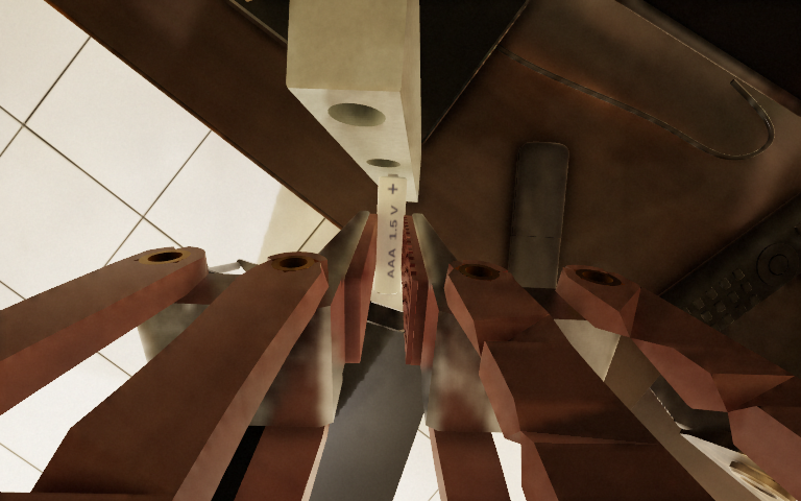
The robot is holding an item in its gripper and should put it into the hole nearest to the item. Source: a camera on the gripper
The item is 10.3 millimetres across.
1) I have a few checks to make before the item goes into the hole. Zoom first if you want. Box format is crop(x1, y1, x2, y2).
crop(330, 140, 470, 280)
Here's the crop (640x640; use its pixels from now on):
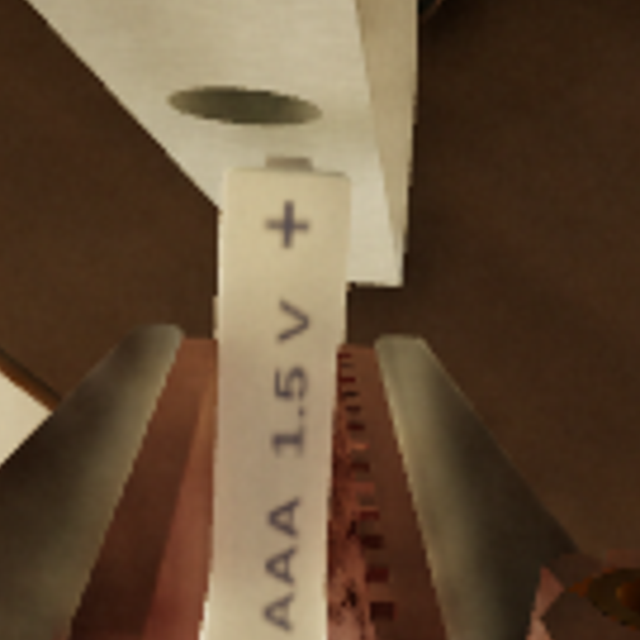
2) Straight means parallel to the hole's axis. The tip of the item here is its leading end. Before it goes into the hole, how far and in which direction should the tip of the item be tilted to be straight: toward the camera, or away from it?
8.0° away from the camera
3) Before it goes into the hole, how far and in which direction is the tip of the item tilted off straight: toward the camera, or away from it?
8.0° toward the camera
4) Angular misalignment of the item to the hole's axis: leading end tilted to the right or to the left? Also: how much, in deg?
1.0° left
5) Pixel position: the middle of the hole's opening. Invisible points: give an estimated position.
(245, 107)
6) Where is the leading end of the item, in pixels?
(289, 157)
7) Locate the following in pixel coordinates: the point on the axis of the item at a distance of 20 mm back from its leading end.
(276, 409)
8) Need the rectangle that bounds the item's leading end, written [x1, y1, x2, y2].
[224, 151, 353, 162]
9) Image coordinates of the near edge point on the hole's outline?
(245, 88)
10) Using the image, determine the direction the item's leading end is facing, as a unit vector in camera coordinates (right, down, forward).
[0.06, -0.98, -0.20]
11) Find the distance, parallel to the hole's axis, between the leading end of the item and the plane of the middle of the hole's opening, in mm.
3.0 mm
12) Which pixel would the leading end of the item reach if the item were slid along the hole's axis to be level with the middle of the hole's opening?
(291, 118)
